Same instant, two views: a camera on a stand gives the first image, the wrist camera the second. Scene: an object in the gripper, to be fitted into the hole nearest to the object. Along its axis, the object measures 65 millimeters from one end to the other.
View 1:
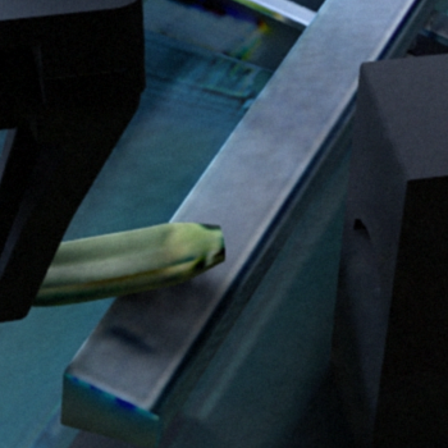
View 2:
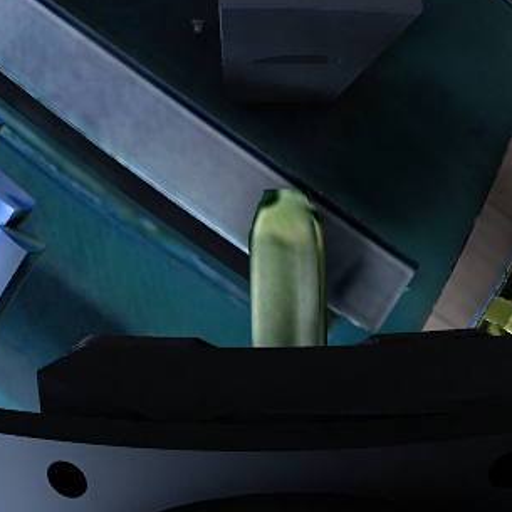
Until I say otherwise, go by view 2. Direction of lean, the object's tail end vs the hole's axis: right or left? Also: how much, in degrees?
0.9° left

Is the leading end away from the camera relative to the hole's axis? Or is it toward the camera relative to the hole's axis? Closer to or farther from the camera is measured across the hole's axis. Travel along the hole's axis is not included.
toward

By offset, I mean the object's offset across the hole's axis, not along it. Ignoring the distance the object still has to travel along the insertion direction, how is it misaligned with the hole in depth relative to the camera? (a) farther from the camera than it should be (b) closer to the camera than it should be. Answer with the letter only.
b

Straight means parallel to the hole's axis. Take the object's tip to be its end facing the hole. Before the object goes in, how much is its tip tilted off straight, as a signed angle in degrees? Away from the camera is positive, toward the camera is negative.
-5.9°

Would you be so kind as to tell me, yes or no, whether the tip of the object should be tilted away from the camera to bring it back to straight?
Yes
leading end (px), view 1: [223, 239]
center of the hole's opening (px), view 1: [367, 248]
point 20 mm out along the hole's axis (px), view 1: [286, 258]
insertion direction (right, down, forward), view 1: [0.97, -0.13, 0.20]
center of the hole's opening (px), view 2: [298, 59]
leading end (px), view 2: [286, 188]
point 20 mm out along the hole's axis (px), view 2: [300, 133]
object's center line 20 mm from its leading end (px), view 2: [287, 266]
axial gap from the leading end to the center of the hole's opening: 34.3 mm
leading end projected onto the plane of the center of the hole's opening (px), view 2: [284, 54]
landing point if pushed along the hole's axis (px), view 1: [364, 222]
